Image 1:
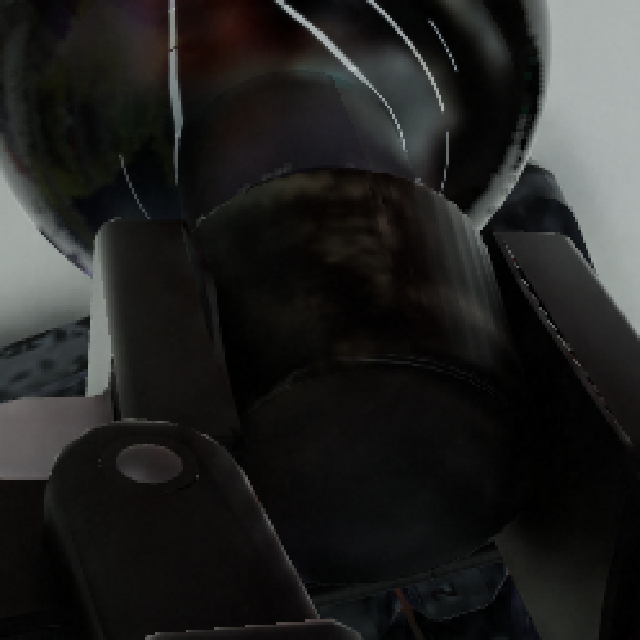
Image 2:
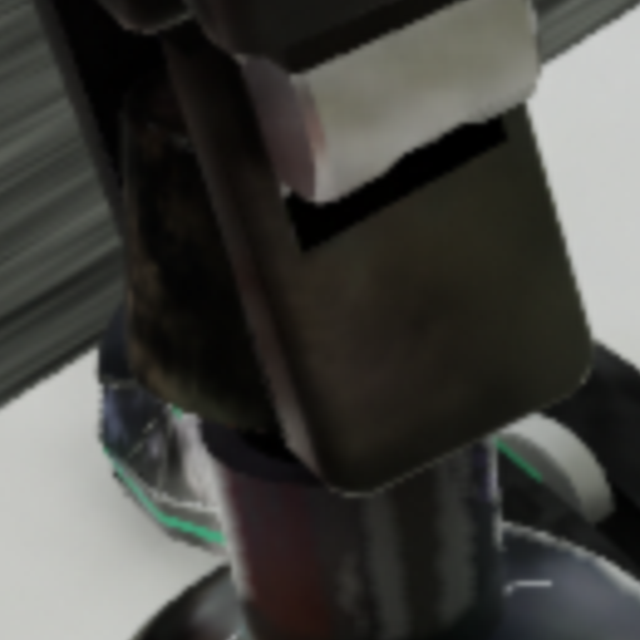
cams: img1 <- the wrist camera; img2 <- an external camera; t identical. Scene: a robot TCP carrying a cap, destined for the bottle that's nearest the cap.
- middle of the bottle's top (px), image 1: (319, 276)
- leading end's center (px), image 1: (324, 289)
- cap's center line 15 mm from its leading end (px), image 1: (353, 427)
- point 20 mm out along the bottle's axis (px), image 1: (359, 427)
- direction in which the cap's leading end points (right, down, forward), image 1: [-0.01, -0.59, 0.80]
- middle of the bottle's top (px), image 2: (345, 408)
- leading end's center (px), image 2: (308, 357)
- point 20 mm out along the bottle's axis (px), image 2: (309, 167)
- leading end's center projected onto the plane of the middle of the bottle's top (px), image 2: (318, 422)
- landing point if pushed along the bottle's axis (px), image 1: (314, 252)

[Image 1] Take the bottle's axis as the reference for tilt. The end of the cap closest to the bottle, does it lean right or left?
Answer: It leans right.

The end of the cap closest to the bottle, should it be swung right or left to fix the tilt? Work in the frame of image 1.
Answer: It should be swung left.

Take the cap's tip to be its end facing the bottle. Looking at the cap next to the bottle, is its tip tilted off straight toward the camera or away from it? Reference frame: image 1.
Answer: Its tip is tilted off toward the camera.

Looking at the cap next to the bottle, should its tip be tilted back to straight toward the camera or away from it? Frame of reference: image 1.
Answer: Its tip should be tilted back away from the camera.

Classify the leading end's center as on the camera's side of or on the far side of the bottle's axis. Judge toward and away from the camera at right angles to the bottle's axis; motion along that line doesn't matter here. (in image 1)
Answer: camera's side

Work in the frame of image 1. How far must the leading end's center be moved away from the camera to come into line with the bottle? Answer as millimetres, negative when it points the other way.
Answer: 3

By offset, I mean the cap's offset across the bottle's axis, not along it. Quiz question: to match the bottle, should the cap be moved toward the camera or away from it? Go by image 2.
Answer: Away from it

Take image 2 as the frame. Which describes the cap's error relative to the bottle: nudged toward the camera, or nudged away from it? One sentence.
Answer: It's nudged toward the camera.
